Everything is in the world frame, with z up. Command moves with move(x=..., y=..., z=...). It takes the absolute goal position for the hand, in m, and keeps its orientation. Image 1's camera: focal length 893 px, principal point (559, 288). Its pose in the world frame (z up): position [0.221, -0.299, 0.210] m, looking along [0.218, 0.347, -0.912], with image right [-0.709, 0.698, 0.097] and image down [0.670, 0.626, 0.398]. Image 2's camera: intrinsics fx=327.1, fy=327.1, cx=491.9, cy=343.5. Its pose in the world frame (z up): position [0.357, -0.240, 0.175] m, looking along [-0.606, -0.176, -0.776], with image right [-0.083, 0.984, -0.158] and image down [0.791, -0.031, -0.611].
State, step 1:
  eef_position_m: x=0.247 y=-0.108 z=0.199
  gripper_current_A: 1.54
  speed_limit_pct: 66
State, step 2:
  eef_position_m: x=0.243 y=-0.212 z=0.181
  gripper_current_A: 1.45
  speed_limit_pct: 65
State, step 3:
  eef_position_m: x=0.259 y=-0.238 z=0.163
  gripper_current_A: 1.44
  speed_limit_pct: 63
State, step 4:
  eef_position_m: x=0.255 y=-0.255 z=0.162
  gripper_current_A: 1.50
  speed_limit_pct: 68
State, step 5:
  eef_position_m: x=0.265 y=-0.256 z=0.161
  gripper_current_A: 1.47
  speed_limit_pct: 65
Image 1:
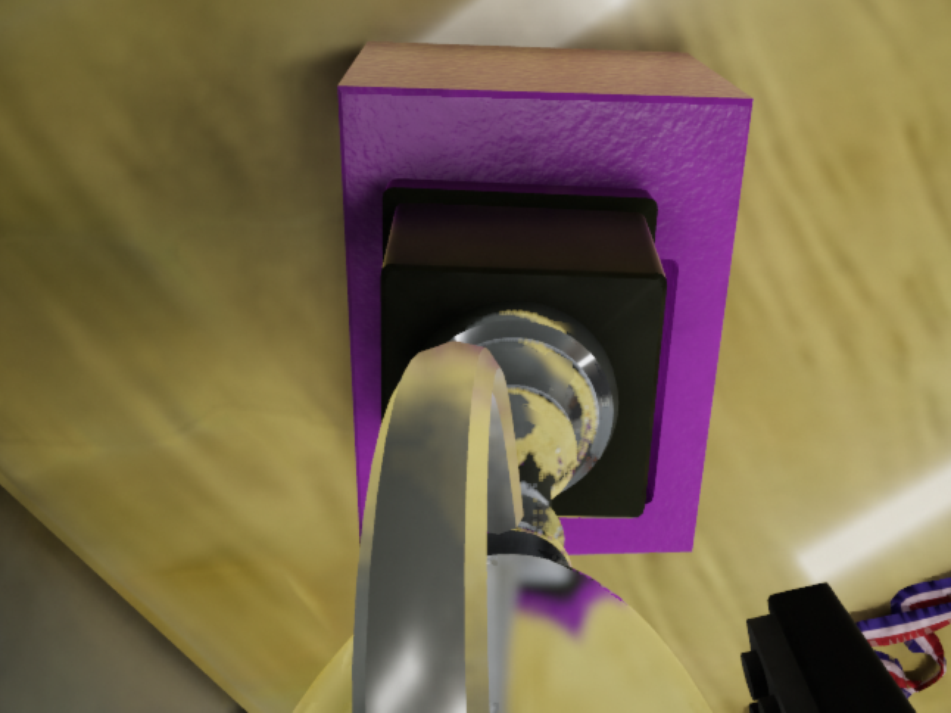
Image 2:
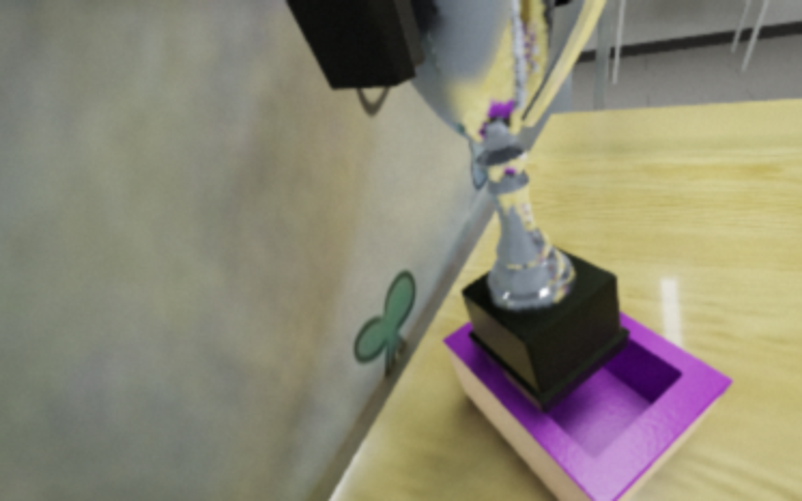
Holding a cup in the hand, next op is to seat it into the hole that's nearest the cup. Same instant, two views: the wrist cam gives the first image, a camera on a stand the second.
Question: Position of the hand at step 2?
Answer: x=0.243 y=-0.212 z=0.181
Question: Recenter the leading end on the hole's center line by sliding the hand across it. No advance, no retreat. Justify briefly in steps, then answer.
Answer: Now at x=0.265 y=-0.256 z=0.161
Move by x=0.010 y=0.016 z=0.000
x: 0.265 + 0.010 = 0.275
y: -0.256 + 0.016 = -0.240
z: 0.161 + 0.000 = 0.161
=> move(x=0.275, y=-0.240, z=0.161)
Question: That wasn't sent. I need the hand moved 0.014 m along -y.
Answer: move(x=0.265, y=-0.270, z=0.161)
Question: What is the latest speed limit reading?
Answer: 65%
